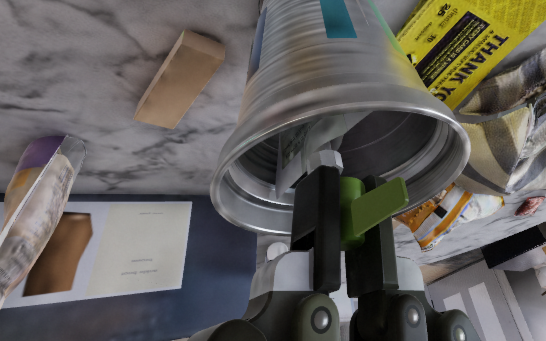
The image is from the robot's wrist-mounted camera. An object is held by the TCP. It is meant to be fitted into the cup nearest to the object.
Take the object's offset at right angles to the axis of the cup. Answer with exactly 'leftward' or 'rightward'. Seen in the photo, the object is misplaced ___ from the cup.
leftward
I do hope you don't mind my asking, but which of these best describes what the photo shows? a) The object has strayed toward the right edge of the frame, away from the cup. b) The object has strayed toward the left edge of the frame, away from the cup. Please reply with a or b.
b
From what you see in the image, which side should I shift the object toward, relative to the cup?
The right
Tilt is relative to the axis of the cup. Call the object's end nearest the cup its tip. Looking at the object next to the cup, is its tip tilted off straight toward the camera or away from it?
Its tip is tilted off toward the camera.
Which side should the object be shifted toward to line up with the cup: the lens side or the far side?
the far side
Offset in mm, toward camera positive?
6 mm
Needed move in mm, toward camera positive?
-6 mm
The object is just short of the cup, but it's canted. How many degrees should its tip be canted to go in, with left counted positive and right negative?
+3°
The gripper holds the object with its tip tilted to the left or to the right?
The tip is tilted to the right.
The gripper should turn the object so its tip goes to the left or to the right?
So the tip goes to the left.
